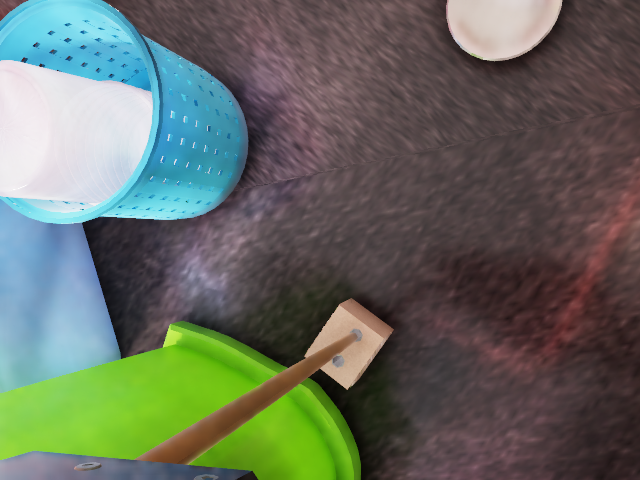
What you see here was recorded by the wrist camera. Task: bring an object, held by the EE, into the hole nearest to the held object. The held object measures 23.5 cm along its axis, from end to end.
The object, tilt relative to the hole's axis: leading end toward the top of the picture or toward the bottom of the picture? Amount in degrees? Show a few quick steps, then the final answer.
Leading end at [353, 337]
50 mm back along its center line: [326, 354]
If it were straight, that would be at [322, 359]
The difference has a component of 5.4 px toward the top of the picture
At about 2.48 px/mm, that's 5.4 / 2.48 = 2.2 mm
Its back end leans asin(2.2 / 50) = 3° that way, so its leading end points toward the bottom of the picture
Answer: down, 3°
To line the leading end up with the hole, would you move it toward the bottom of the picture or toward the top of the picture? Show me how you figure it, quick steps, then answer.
Leading end at [353, 337], hole at [355, 335]
Gap along the axis ≈ 0.4 mm
Pushed straight in, it lands at [353, 336]
Its miss has a component of 1.7 px toward the bottom of the picture
Scale that way ≈ 2.1 px/mm
Offset = 1.7 / 2.1 = 0.8 mm
Answer: up
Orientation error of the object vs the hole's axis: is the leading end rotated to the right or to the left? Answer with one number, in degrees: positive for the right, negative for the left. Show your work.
Leading end at [353, 337]
50 mm back along its center line: [326, 354]
If it were straight, that would be at [322, 359]
The difference has a component of 4.0 px to the right
At about 2.4 px/mm, that's 4.0 / 2.4 = 1.7 mm
Its back end leans asin(1.7 / 50) = 2° that way, so its leading end points to the left
Answer: -2
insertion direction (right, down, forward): [0.29, -0.04, 0.95]
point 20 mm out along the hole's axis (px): [345, 343]
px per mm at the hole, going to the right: 2.1
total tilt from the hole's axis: 3°
